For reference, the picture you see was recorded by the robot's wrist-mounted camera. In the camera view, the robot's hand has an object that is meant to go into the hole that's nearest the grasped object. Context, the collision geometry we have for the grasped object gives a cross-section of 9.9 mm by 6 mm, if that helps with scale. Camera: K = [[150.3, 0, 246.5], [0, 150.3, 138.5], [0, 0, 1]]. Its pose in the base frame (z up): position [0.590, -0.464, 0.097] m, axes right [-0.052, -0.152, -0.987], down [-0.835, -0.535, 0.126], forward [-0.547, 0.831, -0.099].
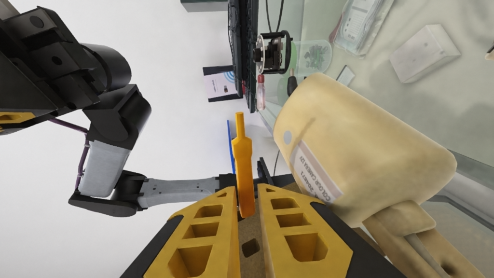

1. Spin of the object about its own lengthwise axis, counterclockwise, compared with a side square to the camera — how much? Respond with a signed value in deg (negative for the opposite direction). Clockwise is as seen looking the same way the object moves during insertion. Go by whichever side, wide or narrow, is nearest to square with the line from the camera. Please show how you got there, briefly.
Across its leading end, its midline runs from [240, 215] to [254, 211]
Square to the camera, that would run from [240, 213] to [254, 212]
So it's rolled about 13° counterclockwise
Answer: 13
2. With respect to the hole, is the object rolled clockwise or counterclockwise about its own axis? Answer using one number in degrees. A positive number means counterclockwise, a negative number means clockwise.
-7
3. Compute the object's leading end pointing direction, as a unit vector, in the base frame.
[-1.00, -0.05, 0.00]
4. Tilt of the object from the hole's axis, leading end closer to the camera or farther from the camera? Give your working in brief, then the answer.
If it were straight, the object would be seen about 31° from end-on
It's seen about 34° from end-on
Its rear end leans 34 - 31 = 3° farther from the camera, so its leading end points closer to the camera
Answer: Closer
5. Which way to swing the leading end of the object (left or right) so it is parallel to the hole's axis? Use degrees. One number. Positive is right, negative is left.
0
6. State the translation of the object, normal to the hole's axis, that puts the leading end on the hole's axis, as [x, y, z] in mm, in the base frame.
[0.0, -6.4, 0.4]
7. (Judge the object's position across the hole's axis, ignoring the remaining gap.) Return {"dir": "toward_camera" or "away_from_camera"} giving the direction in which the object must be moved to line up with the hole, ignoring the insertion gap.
{"dir": "toward_camera"}
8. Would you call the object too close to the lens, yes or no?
No
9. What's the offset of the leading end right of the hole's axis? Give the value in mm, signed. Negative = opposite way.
0.0
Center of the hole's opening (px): [250, 247]
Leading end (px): [247, 213]
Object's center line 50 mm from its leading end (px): [242, 149]
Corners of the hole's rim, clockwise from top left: [240, 245], [255, 237], [261, 249], [245, 258]
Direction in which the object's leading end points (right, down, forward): [0.06, 0.86, 0.50]
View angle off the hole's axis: 21 deg
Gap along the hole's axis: 34.5 mm
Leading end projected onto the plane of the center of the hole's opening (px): [249, 238]
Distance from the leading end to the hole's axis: 6.4 mm
